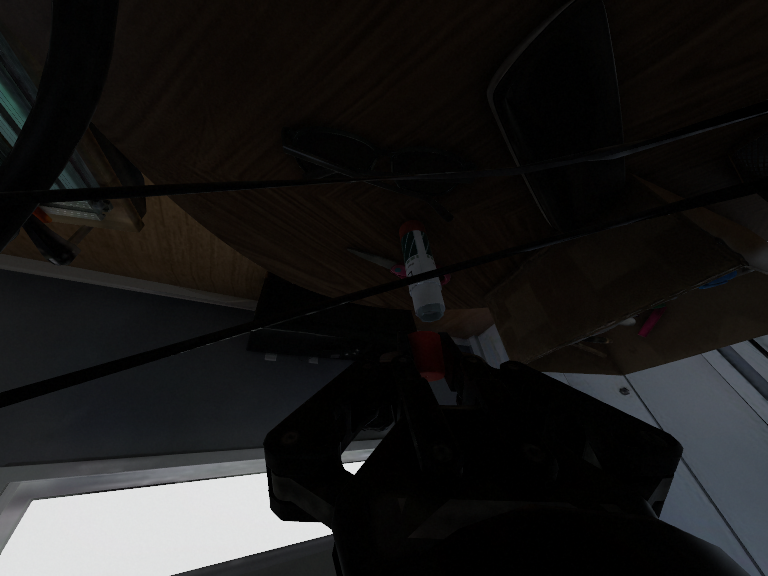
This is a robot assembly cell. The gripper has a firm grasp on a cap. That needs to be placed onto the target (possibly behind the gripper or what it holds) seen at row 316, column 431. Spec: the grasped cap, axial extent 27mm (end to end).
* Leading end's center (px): (421, 338)
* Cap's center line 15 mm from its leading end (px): (424, 359)
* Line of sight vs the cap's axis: 66 degrees
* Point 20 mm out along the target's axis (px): (436, 340)
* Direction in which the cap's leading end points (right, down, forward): [0.00, -0.81, 0.59]
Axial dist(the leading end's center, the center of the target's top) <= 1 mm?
No
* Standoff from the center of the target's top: 18.2 mm
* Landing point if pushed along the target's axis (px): (417, 316)
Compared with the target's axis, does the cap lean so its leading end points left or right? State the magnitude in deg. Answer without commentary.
4 degrees right
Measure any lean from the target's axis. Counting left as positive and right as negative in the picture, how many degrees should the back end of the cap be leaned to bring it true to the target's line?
-4°
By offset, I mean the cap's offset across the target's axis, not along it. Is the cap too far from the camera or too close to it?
Too close to the camera, by 3.5 mm.
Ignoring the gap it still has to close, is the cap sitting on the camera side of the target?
Yes
